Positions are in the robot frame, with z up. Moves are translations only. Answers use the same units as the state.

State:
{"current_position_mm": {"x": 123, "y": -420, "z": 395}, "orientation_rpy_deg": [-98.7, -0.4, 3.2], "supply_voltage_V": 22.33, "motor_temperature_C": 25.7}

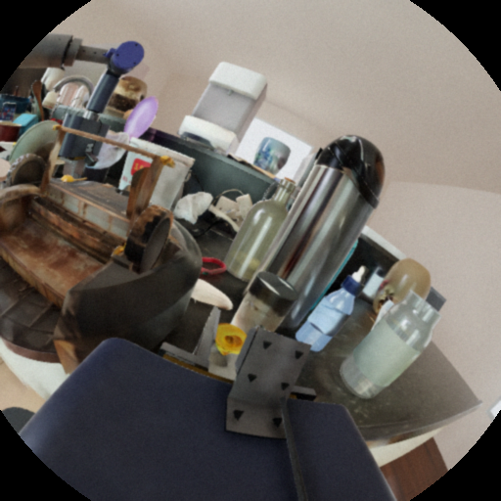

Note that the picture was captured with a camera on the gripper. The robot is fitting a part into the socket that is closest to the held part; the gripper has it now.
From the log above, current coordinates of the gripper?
{"x": 123, "y": -420, "z": 395}

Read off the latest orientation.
[-98.7, -0.4, 3.2]
